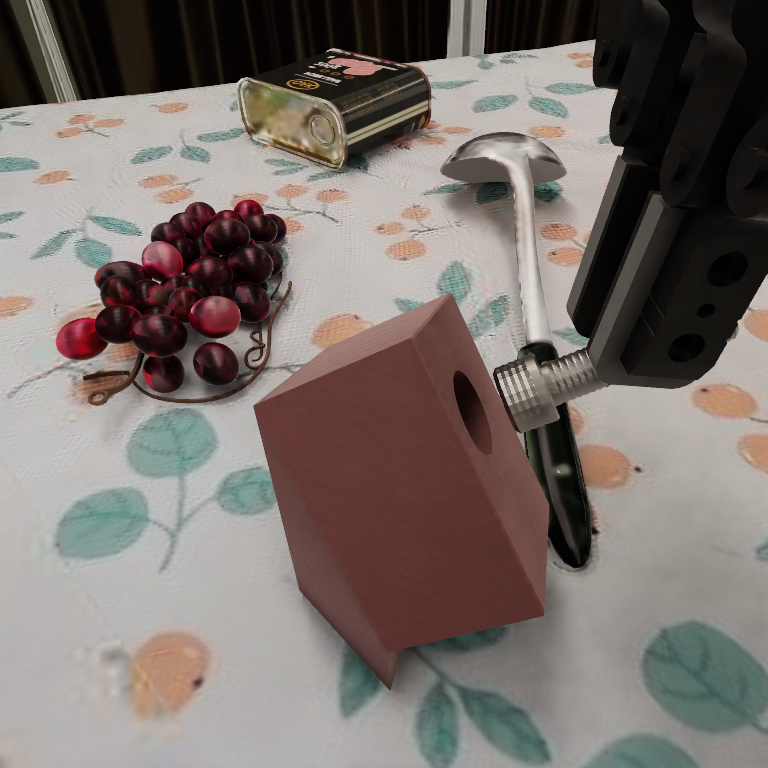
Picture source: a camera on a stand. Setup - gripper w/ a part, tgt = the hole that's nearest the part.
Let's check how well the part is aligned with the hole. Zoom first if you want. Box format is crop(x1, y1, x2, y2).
crop(390, 310, 630, 550)
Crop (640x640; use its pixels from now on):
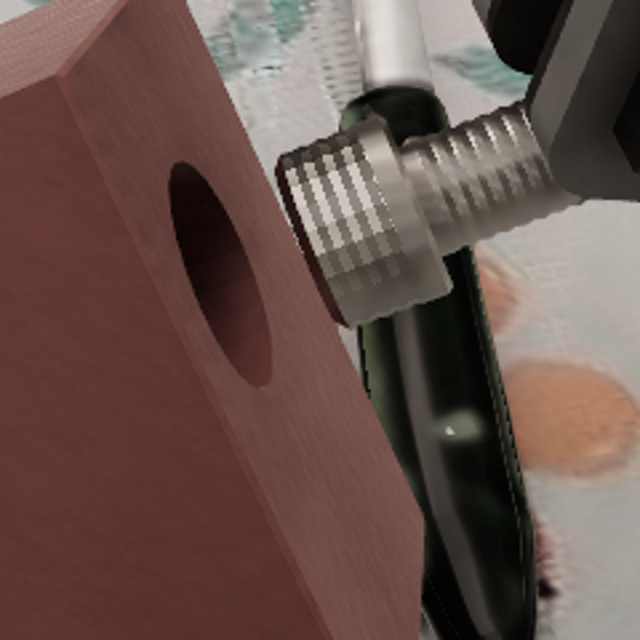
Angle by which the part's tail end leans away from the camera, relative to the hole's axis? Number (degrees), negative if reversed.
8
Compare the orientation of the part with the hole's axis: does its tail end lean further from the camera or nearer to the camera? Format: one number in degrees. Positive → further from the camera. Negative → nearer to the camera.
8
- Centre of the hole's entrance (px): [222, 273]
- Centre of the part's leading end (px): [305, 245]
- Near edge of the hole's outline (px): [191, 285]
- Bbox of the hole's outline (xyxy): [168, 160, 272, 389]
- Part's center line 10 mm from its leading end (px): [419, 201]
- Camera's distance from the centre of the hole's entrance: 15.0 cm
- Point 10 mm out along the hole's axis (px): [330, 234]
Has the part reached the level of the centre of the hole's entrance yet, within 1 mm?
No
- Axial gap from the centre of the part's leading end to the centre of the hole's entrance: 7.8 mm
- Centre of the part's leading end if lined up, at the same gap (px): [306, 243]
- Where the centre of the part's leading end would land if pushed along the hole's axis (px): [221, 276]
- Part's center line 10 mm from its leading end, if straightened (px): [418, 203]
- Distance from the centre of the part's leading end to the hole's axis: 0.6 mm
